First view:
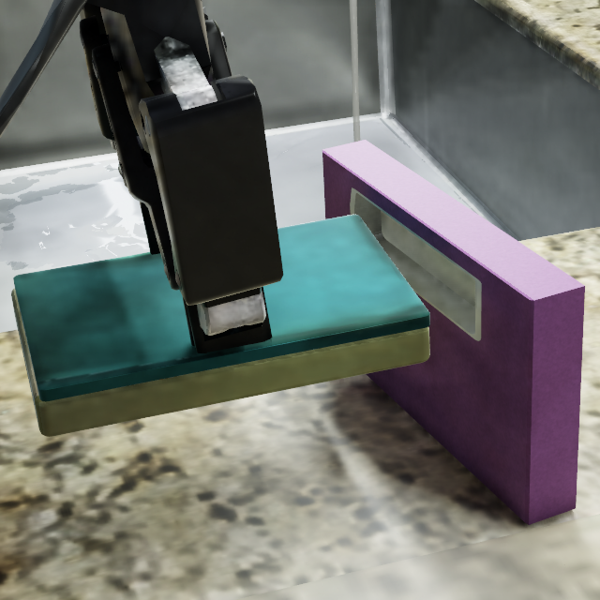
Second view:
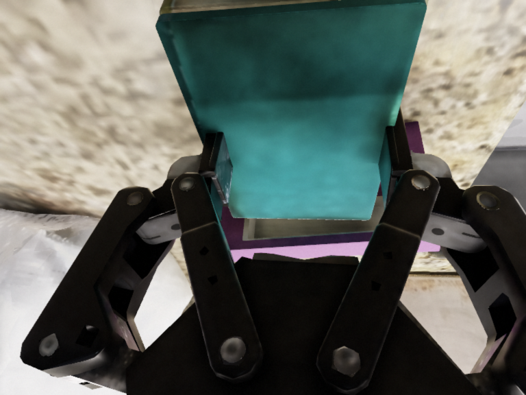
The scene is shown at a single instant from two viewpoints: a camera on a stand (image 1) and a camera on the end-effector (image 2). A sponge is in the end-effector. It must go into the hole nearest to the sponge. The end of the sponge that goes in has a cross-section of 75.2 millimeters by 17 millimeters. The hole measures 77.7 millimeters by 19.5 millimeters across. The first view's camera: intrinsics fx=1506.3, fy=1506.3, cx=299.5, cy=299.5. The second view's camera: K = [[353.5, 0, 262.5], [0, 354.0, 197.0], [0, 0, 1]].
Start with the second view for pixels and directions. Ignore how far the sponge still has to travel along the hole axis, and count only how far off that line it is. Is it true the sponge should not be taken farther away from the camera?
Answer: Yes
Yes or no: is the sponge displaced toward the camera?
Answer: No
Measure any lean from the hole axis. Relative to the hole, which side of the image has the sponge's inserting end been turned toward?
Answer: Left
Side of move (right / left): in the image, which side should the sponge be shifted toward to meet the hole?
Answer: Right
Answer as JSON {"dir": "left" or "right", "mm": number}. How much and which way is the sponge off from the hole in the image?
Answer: {"dir": "left", "mm": 3.8}
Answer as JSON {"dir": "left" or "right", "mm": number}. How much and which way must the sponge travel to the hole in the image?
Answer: {"dir": "right", "mm": 3.8}
